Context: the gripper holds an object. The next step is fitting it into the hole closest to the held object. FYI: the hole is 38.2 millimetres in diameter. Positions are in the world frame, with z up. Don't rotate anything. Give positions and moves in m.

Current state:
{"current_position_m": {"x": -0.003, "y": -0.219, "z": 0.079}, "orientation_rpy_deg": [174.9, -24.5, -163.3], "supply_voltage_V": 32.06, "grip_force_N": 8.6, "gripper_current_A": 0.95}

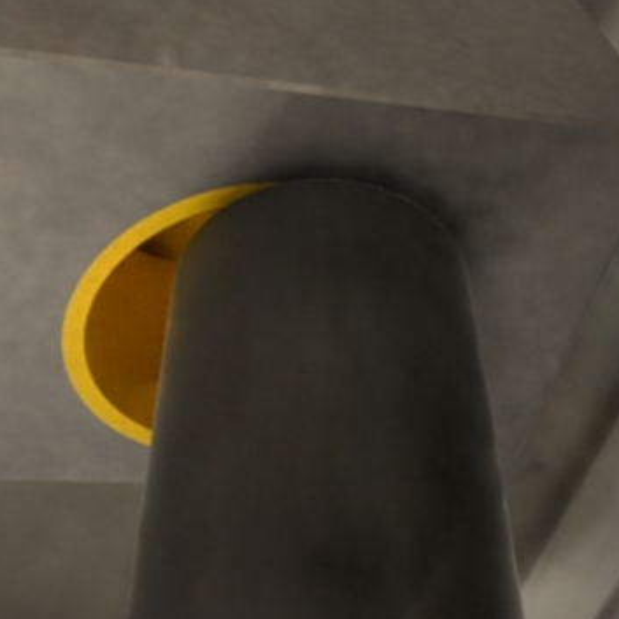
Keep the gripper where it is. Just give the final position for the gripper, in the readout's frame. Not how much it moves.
{"x": -0.003, "y": -0.219, "z": 0.079}
